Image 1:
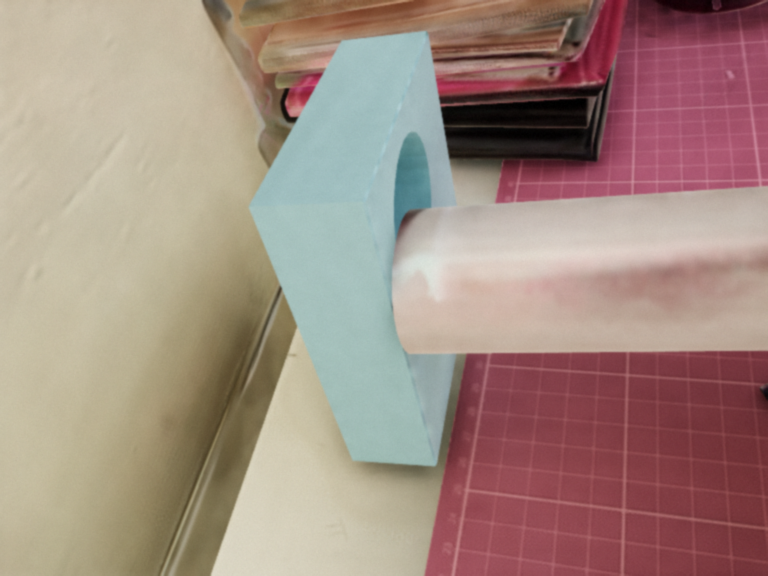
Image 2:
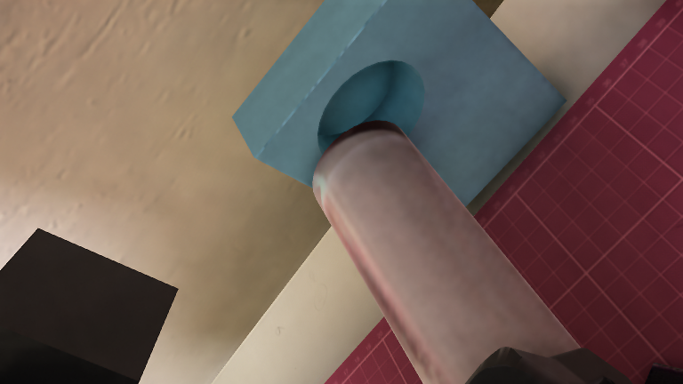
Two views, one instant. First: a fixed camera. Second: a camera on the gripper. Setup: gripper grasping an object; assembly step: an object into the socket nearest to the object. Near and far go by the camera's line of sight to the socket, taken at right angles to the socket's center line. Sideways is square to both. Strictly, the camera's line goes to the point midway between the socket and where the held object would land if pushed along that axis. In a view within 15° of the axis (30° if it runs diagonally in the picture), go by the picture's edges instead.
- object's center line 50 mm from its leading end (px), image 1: [595, 273]
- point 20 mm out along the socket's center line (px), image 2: [396, 146]
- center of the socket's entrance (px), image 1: [414, 208]
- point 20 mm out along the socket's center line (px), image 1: [482, 205]
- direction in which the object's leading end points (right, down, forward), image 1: [-0.95, 0.03, 0.32]
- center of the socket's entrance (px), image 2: [372, 117]
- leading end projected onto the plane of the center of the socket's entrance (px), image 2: [359, 166]
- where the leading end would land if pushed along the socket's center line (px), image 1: [410, 280]
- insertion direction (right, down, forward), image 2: [-0.40, -0.59, 0.70]
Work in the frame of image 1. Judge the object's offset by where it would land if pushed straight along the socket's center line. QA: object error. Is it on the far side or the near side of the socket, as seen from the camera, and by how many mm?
Near side, 7.1 mm
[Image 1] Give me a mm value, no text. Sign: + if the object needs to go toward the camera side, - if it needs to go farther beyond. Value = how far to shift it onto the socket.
-7.1
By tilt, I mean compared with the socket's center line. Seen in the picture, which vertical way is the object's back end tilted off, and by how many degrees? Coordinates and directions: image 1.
Up, 2°
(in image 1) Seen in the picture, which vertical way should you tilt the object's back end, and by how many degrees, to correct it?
Down, 2°
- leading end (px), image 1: [413, 280]
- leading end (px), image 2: [360, 167]
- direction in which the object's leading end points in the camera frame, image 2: [-0.36, -0.58, 0.73]
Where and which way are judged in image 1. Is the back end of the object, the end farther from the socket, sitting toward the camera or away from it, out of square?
Toward the camera
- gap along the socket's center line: 1.0 mm
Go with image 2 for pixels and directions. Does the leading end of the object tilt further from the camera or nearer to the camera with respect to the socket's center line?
further
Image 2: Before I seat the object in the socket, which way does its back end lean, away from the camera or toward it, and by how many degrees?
Toward the camera, by 2 degrees.
